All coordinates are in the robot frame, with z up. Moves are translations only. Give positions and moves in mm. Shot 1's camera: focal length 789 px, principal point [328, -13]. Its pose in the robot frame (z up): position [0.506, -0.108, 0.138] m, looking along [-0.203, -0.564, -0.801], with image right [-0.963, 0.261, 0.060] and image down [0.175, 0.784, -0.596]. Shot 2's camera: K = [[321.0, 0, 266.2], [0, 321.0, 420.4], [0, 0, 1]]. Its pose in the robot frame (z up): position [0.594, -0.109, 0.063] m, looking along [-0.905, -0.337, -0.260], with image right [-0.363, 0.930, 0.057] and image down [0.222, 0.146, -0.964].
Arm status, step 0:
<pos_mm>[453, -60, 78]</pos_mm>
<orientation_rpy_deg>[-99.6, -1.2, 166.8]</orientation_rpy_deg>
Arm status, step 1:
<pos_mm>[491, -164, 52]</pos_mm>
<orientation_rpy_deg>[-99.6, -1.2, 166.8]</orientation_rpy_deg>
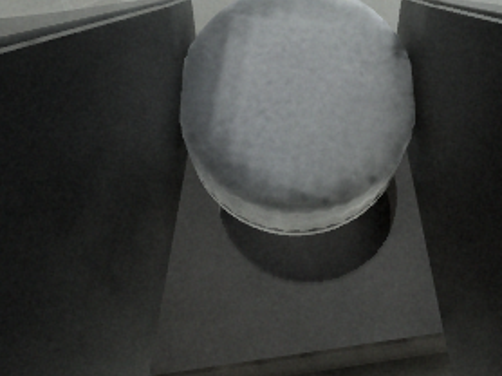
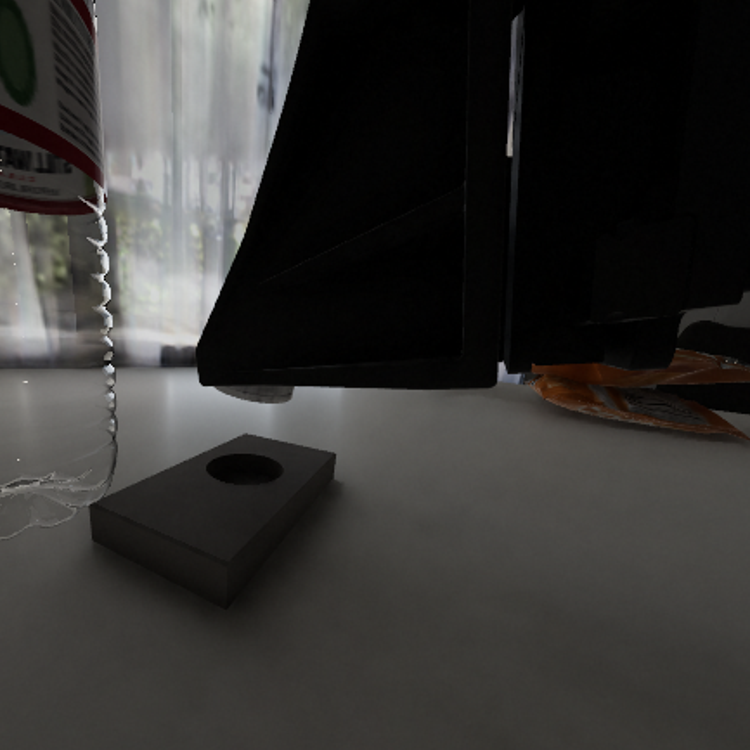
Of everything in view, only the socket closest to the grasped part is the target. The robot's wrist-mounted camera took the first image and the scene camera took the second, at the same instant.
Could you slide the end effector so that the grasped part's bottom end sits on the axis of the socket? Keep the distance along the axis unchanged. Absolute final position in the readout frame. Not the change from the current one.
[487, -167, 52]
